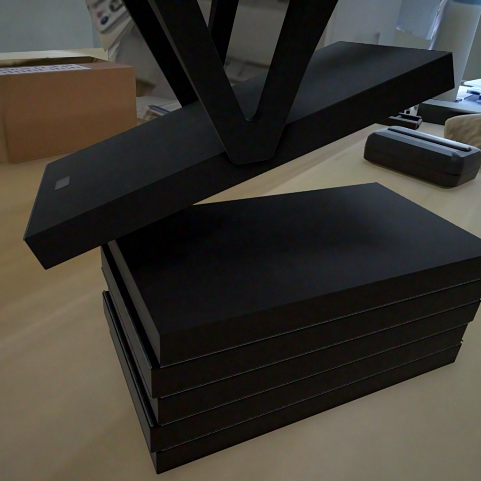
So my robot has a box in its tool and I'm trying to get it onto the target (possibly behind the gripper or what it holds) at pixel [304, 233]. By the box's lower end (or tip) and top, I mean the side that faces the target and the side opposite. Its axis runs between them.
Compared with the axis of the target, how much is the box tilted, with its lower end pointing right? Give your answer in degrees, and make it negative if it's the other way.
22
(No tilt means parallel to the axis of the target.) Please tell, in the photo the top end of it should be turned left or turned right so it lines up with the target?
right
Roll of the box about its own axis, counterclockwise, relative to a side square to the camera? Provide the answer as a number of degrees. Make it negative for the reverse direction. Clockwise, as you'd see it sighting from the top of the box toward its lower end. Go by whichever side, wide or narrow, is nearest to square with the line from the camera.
9
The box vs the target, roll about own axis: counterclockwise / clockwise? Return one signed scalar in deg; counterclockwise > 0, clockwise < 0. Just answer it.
-9
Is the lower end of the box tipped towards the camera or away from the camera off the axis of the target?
away
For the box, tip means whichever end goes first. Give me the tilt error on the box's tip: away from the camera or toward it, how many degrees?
Away from the camera, 6°
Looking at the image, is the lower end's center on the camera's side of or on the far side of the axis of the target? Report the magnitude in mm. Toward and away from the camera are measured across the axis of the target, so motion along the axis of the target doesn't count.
far side, 8.6 mm
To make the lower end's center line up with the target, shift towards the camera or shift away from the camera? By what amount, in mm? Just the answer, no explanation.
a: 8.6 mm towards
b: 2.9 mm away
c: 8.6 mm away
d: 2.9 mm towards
a
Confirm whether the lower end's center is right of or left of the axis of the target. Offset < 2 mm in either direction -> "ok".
left
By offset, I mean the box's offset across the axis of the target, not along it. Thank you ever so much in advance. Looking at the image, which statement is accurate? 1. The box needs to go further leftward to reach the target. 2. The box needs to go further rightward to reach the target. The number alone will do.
2
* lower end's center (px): [228, 145]
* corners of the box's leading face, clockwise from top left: [60, 187], [343, 66], [455, 88], [45, 271]
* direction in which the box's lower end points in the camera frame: [0.32, 0.80, 0.51]
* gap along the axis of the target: 35.0 mm
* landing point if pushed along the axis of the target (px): [223, 215]
